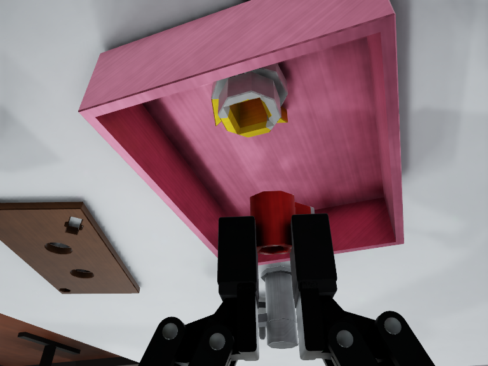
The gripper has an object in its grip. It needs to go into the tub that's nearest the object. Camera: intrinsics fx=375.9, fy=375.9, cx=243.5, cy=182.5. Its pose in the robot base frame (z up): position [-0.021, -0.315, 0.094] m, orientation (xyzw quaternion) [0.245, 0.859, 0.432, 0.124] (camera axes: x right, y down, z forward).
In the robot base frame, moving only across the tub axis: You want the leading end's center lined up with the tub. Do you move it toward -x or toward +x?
+x
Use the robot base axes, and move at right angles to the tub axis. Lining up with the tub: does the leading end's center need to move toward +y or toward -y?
+y
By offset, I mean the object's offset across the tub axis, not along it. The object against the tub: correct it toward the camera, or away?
away
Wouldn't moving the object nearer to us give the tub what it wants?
No
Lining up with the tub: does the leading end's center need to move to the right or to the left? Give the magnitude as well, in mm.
Left, 1.3 mm
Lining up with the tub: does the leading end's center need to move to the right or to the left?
Left
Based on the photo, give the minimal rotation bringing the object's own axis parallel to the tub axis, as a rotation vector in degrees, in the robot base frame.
[12, -6, 0]
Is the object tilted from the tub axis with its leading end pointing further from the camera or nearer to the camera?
Nearer
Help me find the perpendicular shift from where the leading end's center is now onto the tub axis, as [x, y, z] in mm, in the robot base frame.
[4.7, 6.9, 0.0]
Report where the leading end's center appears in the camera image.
(283, 202)
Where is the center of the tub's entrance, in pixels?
(278, 193)
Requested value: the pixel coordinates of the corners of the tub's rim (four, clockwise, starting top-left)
(93, 116), (381, 30), (396, 242), (231, 266)
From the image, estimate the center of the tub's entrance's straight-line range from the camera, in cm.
12.0 cm
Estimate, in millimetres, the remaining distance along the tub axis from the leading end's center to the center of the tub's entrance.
9.0 mm
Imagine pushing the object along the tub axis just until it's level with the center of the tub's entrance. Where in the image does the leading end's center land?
(281, 177)
